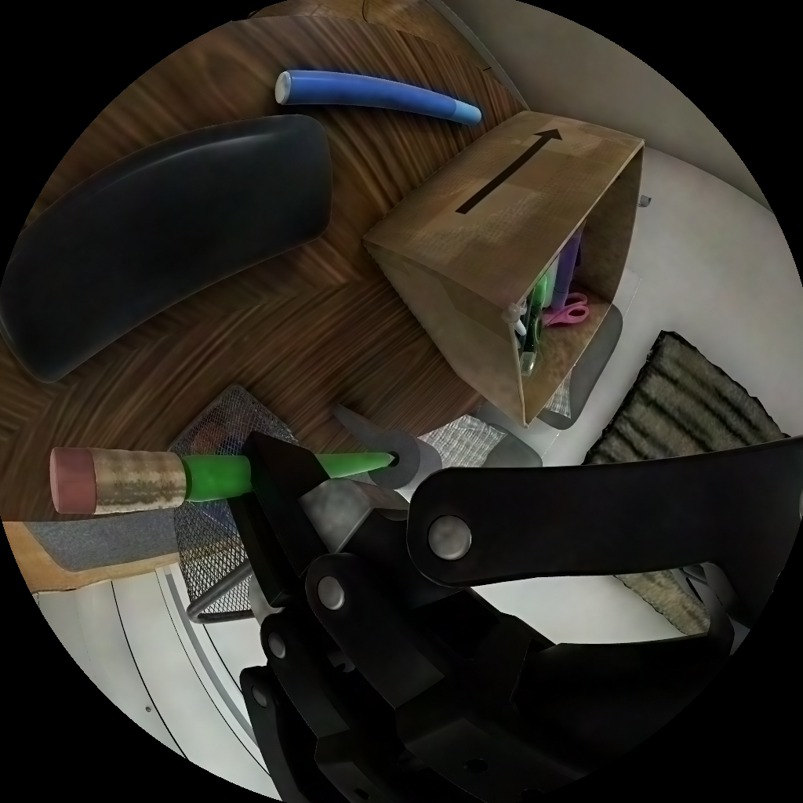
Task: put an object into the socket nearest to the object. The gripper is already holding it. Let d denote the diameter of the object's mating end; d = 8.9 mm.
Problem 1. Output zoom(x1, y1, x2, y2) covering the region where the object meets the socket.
zoom(320, 410, 420, 510)
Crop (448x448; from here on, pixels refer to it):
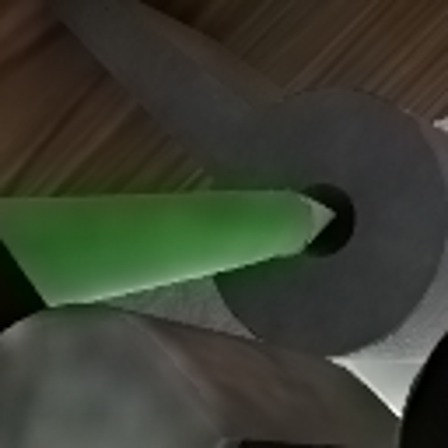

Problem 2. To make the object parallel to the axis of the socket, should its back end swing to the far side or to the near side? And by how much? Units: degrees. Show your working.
If it were straight, the object would be seen about 26° from end-on
It's seen about 15° from end-on
Its back end leans 26 - 15 = 11° to the near side, so its leading end points to the far side
Answer: Far side, 11 degrees

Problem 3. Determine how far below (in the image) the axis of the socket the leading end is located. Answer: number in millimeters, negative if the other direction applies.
-1.2

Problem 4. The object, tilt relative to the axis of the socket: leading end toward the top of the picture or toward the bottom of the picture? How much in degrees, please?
Up, 6 degrees

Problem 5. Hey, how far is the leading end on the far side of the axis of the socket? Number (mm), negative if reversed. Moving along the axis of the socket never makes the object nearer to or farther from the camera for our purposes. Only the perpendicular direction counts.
-2.5

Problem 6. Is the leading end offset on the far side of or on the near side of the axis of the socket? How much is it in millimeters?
Near side, 2.5 mm
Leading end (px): [330, 214]
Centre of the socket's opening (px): [321, 220]
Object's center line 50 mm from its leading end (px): [217, 231]
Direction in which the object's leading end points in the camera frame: [0.23, 0.15, 0.96]
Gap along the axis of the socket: 2.6 mm
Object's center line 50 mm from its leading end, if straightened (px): [151, 159]
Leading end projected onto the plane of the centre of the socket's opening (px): [337, 216]
